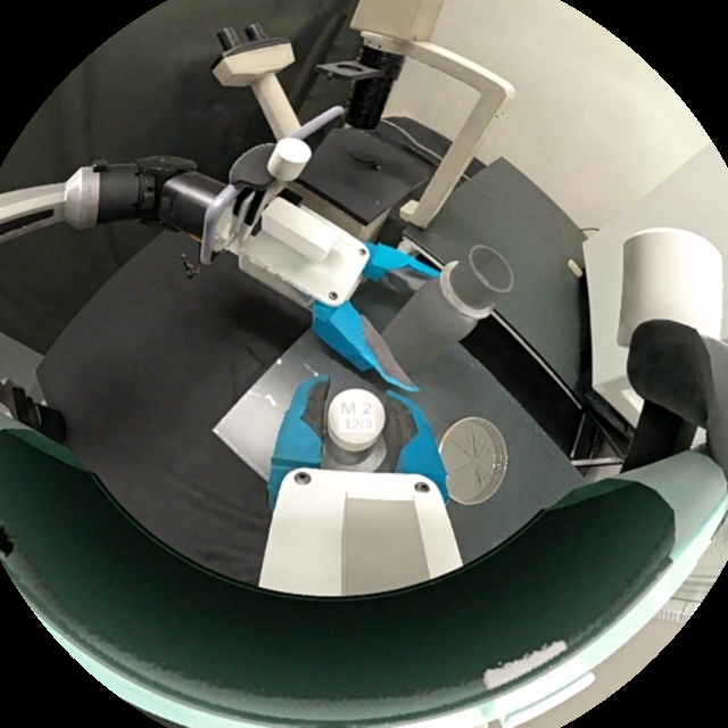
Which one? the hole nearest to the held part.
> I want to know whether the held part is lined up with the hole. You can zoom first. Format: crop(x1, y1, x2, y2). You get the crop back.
crop(270, 370, 410, 510)
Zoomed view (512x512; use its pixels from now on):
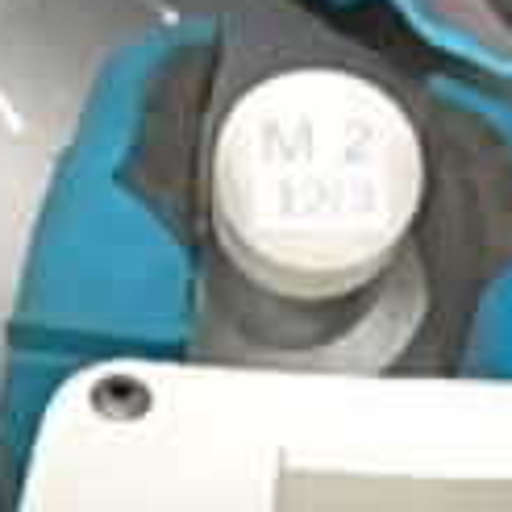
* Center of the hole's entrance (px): (294, 256)
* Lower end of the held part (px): (309, 201)
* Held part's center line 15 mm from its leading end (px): (314, 183)
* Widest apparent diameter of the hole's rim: 190 px
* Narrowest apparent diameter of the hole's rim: 186 px
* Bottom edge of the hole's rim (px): (293, 351)
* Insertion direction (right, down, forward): [-0.26, 0.27, 0.93]
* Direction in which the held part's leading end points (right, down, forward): [-0.09, 0.44, 0.89]
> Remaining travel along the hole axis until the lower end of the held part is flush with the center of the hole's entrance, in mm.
Unclear from nearly end-on: probably 3 to 28 mm. A look from the side would settle it.
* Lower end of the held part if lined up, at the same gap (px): (313, 254)
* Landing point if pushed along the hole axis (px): (291, 207)
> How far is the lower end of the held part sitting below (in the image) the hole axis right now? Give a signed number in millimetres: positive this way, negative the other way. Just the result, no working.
-11.2
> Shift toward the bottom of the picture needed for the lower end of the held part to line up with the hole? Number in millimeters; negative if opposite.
11.2
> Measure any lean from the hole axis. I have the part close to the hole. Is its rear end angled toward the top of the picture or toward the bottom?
Top
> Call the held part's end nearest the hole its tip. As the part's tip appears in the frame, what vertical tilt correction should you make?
Tip tilted up
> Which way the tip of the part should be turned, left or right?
It should be turned to the left.
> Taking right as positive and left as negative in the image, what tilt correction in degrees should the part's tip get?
-9°
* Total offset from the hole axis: 11.2 mm
